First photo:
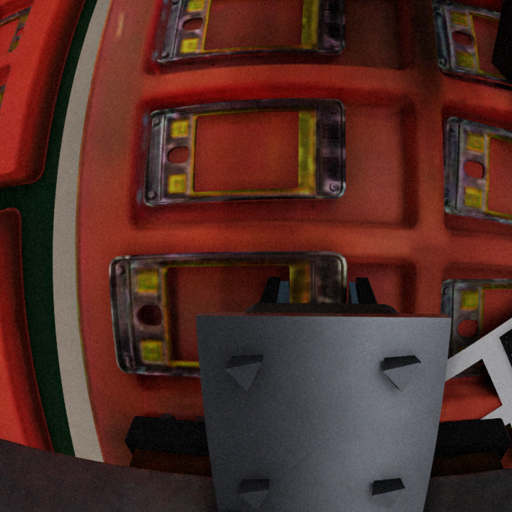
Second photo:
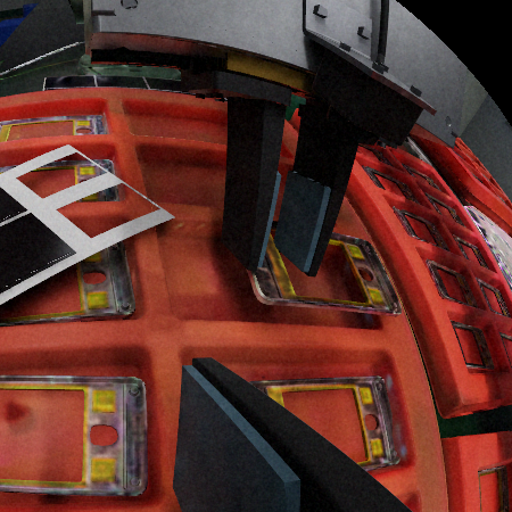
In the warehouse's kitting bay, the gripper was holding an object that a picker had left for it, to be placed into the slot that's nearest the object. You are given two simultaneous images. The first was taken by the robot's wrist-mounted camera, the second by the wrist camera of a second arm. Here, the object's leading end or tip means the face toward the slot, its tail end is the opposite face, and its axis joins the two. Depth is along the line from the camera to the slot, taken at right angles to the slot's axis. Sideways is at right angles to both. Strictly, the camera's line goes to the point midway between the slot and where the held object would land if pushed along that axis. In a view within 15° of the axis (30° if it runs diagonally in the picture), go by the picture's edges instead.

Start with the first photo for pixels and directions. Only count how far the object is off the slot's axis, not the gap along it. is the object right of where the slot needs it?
no

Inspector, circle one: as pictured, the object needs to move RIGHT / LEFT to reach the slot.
Right

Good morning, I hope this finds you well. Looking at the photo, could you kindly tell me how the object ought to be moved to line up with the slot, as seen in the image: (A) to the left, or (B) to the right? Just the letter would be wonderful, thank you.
B

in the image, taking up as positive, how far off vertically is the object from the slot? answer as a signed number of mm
+9.0 mm
